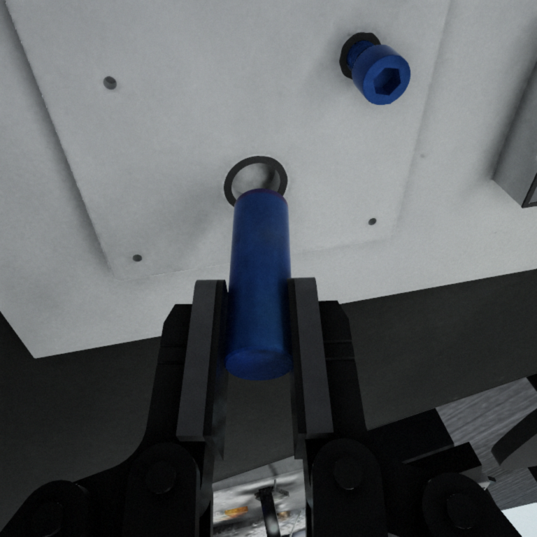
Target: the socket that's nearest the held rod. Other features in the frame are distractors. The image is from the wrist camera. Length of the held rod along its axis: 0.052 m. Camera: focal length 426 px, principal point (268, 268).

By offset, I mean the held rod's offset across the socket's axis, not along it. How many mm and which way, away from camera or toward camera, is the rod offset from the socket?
4.6 mm toward the camera.

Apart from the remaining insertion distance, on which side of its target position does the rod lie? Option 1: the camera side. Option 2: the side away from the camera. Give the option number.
1

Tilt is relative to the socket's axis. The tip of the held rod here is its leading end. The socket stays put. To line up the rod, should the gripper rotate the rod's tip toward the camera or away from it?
Rotate the tip 3.0° away from the camera.

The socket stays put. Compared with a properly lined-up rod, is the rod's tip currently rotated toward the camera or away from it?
The tip is rotated 3.0° toward the camera.

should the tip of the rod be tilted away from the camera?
yes

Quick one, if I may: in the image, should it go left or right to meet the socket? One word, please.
right

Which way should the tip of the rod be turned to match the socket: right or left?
Left
